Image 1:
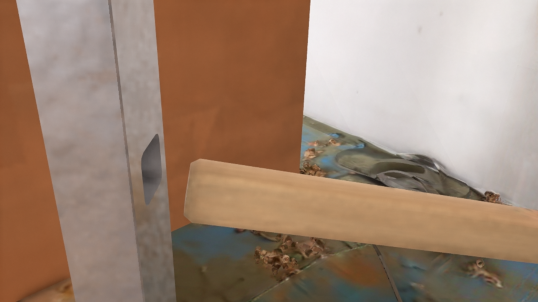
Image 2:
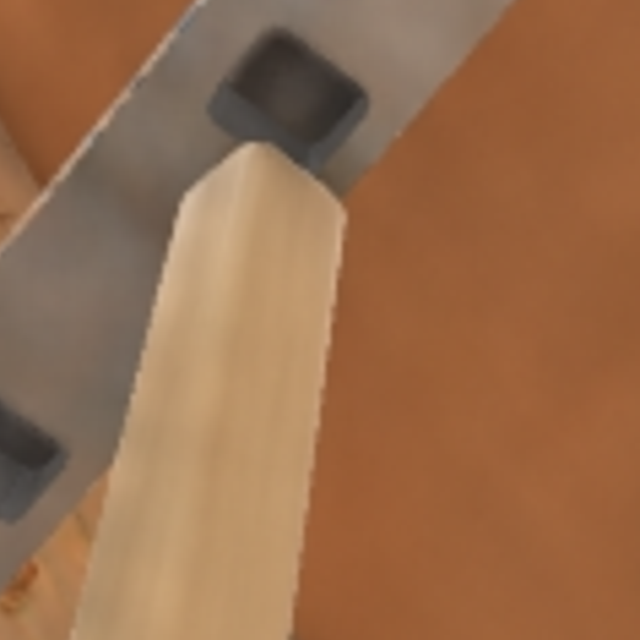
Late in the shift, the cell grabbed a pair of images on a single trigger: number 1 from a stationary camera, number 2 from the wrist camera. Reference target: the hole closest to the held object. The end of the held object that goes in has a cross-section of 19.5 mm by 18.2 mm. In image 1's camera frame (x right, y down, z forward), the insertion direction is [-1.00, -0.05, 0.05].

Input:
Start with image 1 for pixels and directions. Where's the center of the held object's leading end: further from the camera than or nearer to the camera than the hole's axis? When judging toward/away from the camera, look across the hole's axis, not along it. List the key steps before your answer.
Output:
Image 1: leading end at [187, 188], hole at [152, 168]
Image 2: leading end at [265, 196], hole at [288, 105]
Let g be the gap along the axis, d the offset away from image 1's camera, and s the offset downward in image 1
s ≈ 5.9 mm
In image 1 it looks 12.1 mm out along the axis: 0.96 g + 0.28 d - 0.01 s = 12.1
In image 2 it looks 1.4 mm across the axis (right is positive): 0.65 d - 0.76 s = 1.4
Solving: g = 10.0 mm, d = 9.1 mm
Answer: further
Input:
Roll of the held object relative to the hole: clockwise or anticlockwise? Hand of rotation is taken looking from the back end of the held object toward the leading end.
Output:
clockwise
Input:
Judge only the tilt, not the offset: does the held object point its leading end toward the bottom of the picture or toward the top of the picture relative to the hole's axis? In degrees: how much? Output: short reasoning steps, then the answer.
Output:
Leading end at [187, 188]
50 mm back along its center line: [325, 207]
If it were straight, that would be at [333, 196]
The difference has a component of 11.6 px toward the bottom of the picture
At about 2.86 px/mm, that's 11.6 / 2.86 = 4.1 mm
Its back end leans asin(4.1 / 50) = 5° that way, so its leading end points toward the top of the picture
Answer: 5 degrees up
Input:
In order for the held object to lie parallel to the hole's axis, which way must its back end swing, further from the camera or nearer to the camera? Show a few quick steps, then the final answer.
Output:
If it were straight, the held object would be seen about 78° from end-on
It's seen about 92° from end-on
Its back end leans 92 - 78 = 14° further from the camera, so its leading end points nearer to the camera
Answer: nearer
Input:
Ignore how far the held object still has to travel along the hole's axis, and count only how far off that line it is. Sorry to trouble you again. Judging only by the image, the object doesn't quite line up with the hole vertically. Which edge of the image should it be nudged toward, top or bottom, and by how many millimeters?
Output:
Top, 5.9 mm
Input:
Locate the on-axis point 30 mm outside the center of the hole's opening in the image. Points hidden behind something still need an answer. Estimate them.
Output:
[243, 174]
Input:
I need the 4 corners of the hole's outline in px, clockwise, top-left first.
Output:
[158, 130], [162, 179], [145, 210], [140, 157]
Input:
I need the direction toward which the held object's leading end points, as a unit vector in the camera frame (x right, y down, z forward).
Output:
[-0.97, -0.15, -0.18]
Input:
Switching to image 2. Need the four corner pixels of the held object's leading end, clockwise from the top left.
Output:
[182, 192], [258, 128], [348, 201], [272, 261]
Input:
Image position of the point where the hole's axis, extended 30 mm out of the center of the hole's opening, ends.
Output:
[259, 185]
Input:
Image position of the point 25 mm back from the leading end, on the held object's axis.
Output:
[243, 314]
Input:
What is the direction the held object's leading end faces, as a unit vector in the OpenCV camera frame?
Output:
[0.01, -0.53, 0.85]
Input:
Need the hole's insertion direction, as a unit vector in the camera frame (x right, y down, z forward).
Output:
[0.02, -0.30, 0.95]
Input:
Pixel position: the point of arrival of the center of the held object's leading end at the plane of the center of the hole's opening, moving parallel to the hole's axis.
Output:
[274, 169]
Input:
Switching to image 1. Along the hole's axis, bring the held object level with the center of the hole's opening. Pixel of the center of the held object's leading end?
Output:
[158, 186]
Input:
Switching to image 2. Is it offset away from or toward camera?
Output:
Away
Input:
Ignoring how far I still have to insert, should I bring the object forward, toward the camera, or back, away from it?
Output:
I should bring it forward.
